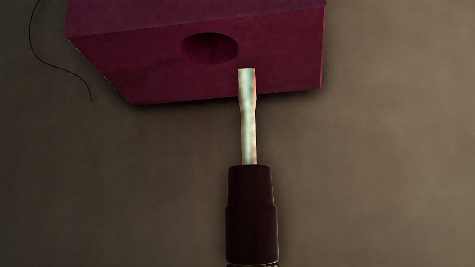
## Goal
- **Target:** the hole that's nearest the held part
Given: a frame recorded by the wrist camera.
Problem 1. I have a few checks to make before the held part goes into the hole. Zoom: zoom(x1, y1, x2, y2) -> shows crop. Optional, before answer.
zoom(90, 0, 350, 260)
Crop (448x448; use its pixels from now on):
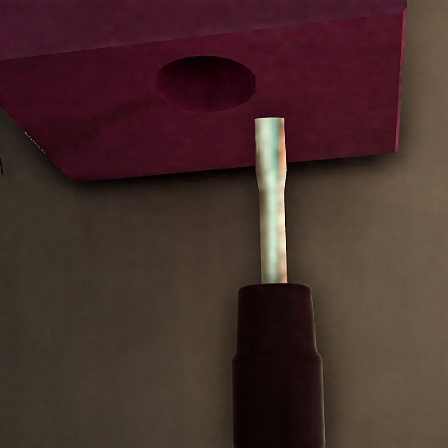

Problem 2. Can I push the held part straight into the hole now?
Not yet. Swing the held part's tail end 10.0 deg closer to the camera, pivoting on its leading end. Move the held part 0.86 cm left and 0.55 cm farther from the camera. Then slide it straight in.
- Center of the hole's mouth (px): (205, 85)
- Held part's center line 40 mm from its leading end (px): (278, 434)
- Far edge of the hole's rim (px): (207, 111)
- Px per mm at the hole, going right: 7.0
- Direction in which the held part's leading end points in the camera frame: [-0.02, -0.98, 0.18]

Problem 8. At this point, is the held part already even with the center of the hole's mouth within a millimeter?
No
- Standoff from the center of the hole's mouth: 0.86 cm
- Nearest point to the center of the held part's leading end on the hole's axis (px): (205, 139)
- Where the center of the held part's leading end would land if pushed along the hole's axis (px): (267, 62)
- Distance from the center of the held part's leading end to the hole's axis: 1.02 cm
